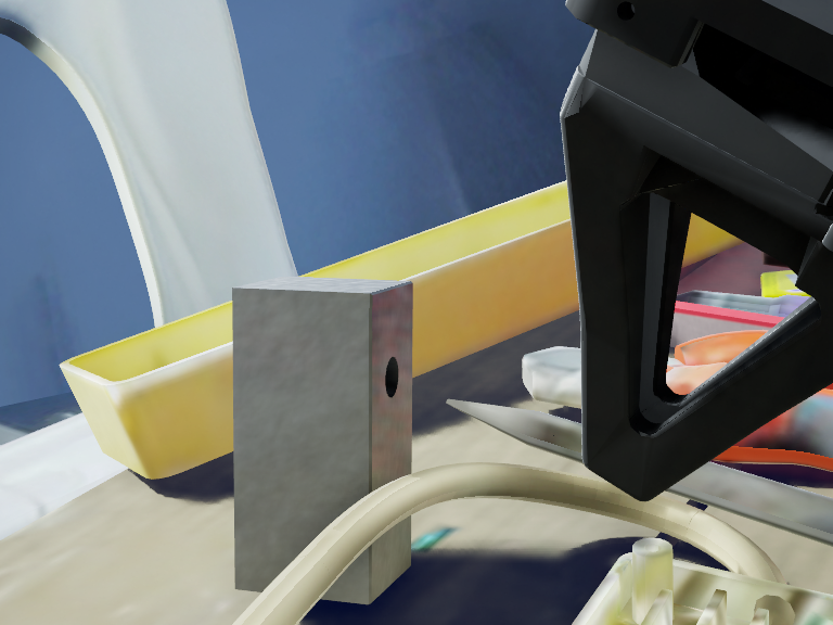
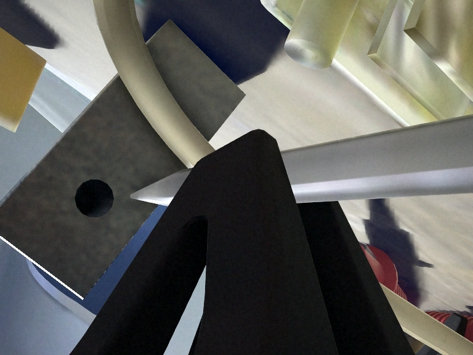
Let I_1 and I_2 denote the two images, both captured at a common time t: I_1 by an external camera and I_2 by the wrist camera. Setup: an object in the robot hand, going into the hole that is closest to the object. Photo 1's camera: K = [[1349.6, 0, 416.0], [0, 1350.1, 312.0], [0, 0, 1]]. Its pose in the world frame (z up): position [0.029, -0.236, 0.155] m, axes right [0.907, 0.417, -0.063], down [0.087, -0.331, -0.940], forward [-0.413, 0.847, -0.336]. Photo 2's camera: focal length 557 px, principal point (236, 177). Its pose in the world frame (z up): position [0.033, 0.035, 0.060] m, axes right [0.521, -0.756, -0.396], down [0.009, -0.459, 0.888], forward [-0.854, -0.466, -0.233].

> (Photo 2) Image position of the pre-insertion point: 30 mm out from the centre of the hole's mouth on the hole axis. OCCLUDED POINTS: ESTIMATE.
(126, 195)
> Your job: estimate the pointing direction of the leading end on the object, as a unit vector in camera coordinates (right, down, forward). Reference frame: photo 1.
[-0.87, -0.25, 0.42]
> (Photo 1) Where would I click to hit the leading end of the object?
(447, 401)
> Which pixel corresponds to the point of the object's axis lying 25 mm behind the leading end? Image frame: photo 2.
(201, 187)
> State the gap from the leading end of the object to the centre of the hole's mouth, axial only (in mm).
13.3
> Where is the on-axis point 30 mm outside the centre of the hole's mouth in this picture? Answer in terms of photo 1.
(531, 385)
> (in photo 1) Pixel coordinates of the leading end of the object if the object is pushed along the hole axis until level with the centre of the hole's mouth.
(385, 397)
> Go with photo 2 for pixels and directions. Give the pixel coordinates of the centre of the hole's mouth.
(94, 198)
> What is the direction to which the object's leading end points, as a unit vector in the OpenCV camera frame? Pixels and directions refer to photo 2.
[-0.63, 0.09, 0.77]
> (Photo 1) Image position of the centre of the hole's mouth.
(392, 377)
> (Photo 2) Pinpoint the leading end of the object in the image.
(132, 196)
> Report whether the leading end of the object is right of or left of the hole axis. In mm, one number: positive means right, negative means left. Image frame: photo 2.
5.3
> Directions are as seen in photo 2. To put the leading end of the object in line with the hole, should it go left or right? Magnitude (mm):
5.3 mm left
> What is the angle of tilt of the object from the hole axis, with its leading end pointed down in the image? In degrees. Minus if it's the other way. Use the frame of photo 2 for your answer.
2
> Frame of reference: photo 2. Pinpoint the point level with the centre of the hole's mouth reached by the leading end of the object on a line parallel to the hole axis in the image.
(117, 197)
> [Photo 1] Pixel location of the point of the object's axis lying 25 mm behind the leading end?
(559, 436)
